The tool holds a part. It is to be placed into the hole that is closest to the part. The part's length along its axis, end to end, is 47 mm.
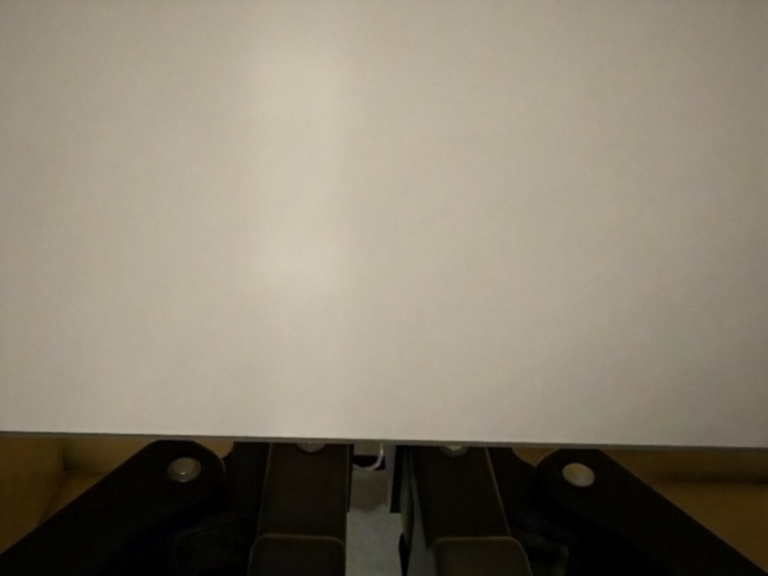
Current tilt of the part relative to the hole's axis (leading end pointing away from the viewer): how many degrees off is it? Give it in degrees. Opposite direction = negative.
-8
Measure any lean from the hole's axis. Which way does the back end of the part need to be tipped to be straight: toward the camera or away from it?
The back end needs to be tipped toward the camera.
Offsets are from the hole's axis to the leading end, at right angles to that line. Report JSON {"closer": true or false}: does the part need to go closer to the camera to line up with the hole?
{"closer": false}
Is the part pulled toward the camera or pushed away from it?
pulled
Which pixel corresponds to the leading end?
x=360, y=471
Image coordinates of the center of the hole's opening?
x=360, y=462
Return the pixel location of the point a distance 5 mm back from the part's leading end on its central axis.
x=361, y=450
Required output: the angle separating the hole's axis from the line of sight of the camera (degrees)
56
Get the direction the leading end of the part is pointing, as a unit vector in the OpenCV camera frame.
[-0.07, 0.97, 0.24]
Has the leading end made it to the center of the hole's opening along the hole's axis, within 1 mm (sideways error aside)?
yes
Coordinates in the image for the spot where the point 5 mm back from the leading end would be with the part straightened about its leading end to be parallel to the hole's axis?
x=361, y=451
